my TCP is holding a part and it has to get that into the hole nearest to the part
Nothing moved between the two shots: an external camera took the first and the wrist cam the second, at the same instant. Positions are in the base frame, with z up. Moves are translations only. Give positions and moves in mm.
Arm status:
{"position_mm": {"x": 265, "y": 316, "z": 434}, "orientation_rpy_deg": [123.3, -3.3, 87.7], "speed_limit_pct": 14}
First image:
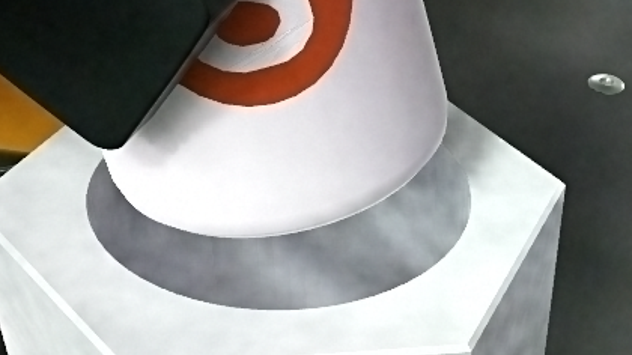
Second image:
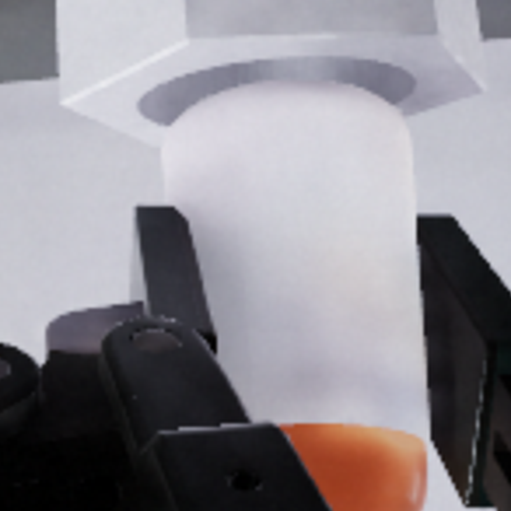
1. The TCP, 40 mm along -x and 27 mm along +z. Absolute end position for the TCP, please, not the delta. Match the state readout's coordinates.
{"x": 225, "y": 316, "z": 461}
